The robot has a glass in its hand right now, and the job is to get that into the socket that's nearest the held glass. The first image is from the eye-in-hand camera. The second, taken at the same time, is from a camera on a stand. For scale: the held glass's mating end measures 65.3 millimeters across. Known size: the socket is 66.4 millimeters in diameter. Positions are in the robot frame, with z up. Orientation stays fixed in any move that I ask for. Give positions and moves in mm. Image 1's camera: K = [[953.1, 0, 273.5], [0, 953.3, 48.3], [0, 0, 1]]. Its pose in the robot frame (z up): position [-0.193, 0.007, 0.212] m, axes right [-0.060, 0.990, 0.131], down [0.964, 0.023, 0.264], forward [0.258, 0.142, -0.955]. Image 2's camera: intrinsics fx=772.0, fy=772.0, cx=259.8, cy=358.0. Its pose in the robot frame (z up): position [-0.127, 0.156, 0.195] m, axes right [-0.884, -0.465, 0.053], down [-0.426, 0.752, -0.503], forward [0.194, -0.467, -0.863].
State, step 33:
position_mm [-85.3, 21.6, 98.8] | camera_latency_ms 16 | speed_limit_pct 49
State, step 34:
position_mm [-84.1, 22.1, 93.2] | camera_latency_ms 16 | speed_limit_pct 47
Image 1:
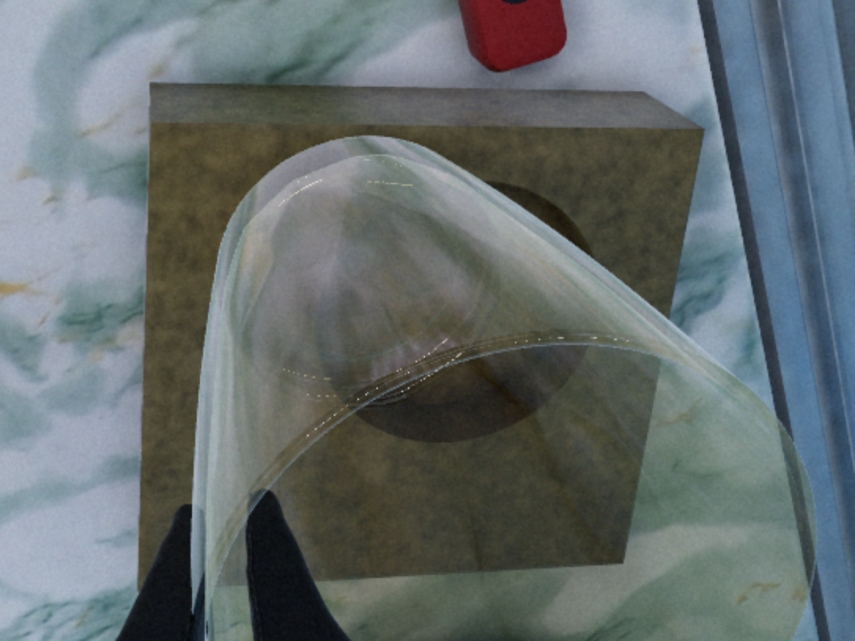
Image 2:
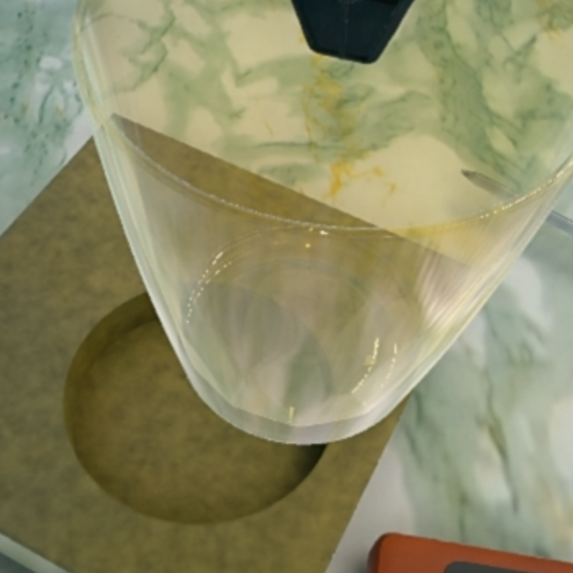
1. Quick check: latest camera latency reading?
16 ms
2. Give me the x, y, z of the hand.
[-84.1, 22.1, 93.2]
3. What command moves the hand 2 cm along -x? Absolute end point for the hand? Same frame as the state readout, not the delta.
[-104.1, 22.1, 93.2]
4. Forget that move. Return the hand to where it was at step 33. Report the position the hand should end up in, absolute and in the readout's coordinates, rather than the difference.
[-85.3, 21.6, 98.8]
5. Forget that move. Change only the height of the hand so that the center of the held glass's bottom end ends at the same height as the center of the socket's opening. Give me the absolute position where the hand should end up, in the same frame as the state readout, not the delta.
[-84.1, 22.1, 92.5]
